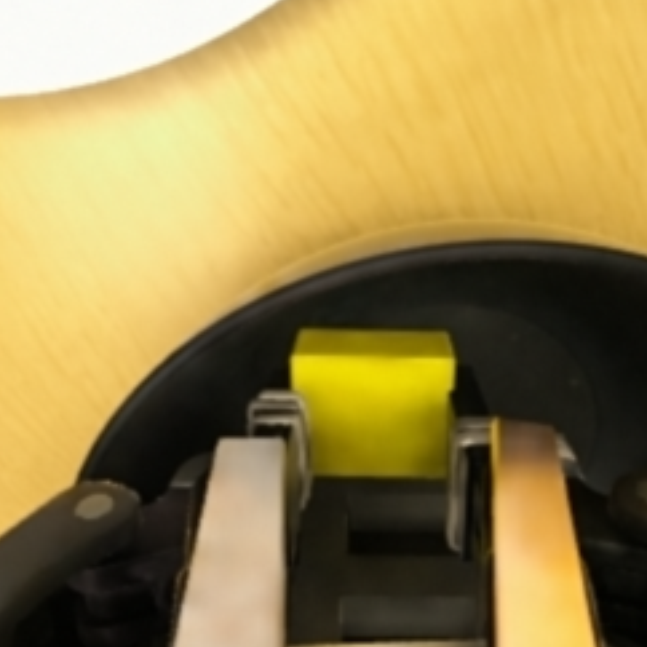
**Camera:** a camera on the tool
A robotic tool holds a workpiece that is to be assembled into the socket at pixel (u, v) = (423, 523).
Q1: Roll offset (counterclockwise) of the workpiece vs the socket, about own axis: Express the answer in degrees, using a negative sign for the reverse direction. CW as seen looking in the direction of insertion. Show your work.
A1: Across its leading end, its midline runs from (299, 456) to (446, 459)
Matched to the socket, that would run from (299, 456) to (446, 458)
So it's rolled about 0°
Final answer: 0
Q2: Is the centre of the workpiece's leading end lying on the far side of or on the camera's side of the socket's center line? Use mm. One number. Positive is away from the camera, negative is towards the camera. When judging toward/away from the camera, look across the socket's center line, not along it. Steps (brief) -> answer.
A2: Leading end at (373, 457), socket at (423, 523)
Gap along the axis ≈ 22.6 mm
Pushed straight in, it lands at (371, 533)
Its miss has a component of 12.8 px towards the camera
Scale that way ≈ 3.07 px/mm
Offset = 12.8 / 3.07 = 4.2 mm
Final answer: -4.2
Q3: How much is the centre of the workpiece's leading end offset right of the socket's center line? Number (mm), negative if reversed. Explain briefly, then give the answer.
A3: Leading end at (373, 457), socket at (423, 523)
Gap along the axis ≈ 22.6 mm
Pushed straight in, it lands at (371, 533)
Its miss has a component of 51.6 px left
Scale that way ≈ 4.16 px/mm
Offset = 51.6 / 4.16 = 12.4 mm
Final answer: -12.4
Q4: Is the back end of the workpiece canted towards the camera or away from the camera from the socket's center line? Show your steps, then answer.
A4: If it were straight, the workpiece would be seen about 51° from end-on
It's seen about 57° from end-on
Its back end leans 57 - 51 = 6° away from the camera, so its leading end points towards the camera
Final answer: away
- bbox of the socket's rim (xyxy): [343, 493, 508, 557]
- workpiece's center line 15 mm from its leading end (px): (374, 397)
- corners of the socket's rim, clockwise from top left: (347, 493), (494, 495), (508, 557), (343, 554)
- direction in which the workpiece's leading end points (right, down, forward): [-0.02, 0.94, 0.35]
